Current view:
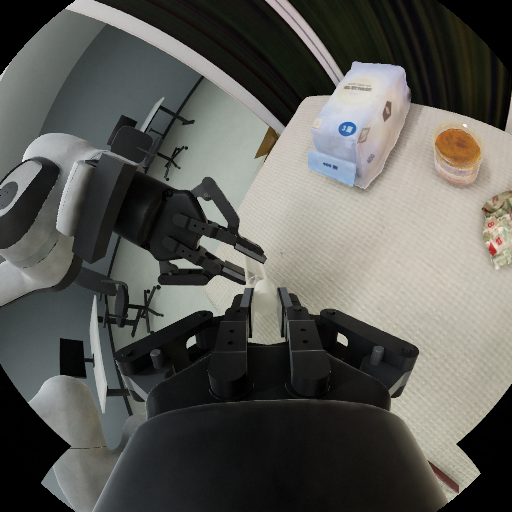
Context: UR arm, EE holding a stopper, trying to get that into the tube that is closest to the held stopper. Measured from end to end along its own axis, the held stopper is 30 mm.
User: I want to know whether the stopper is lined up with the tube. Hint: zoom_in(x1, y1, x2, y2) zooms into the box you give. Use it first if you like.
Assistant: zoom_in(210, 240, 310, 340)
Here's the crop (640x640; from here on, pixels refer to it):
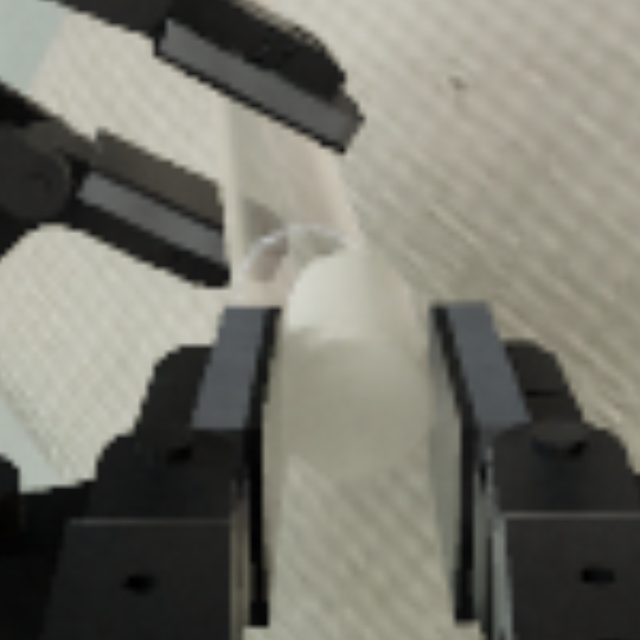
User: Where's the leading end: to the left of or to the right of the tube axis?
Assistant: Right
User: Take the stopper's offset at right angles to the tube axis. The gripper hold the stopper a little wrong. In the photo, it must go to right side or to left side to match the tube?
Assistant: Left side
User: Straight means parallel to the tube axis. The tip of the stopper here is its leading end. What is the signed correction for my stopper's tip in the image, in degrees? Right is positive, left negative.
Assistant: -6°
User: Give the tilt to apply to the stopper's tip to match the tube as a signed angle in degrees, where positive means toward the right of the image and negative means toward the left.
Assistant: -6°
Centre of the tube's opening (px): (306, 294)
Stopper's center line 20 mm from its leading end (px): (352, 372)
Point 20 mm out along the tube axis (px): (321, 357)
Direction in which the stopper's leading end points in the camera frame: [0.02, -0.27, 0.96]
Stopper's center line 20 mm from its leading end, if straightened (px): (370, 371)
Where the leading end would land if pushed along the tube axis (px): (344, 287)
